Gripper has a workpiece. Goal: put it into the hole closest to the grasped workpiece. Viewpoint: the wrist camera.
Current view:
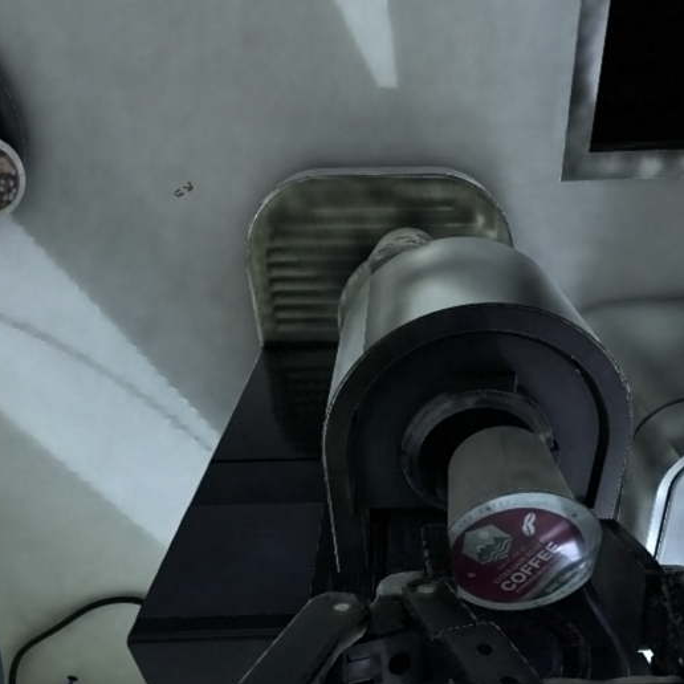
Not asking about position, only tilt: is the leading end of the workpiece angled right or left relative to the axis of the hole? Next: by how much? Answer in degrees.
1° right
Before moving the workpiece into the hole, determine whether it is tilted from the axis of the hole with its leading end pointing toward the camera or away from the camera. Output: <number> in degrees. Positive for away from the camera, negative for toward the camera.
-1
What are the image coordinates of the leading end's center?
(499, 468)
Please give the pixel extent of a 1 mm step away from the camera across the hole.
2.2
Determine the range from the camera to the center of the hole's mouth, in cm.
21.0 cm
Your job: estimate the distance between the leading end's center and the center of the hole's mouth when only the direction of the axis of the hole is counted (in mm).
8
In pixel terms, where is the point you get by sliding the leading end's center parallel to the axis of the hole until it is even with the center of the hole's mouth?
(496, 456)
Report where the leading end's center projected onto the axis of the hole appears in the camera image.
(481, 472)
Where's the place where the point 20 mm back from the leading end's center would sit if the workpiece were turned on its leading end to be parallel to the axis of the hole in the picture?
(508, 502)
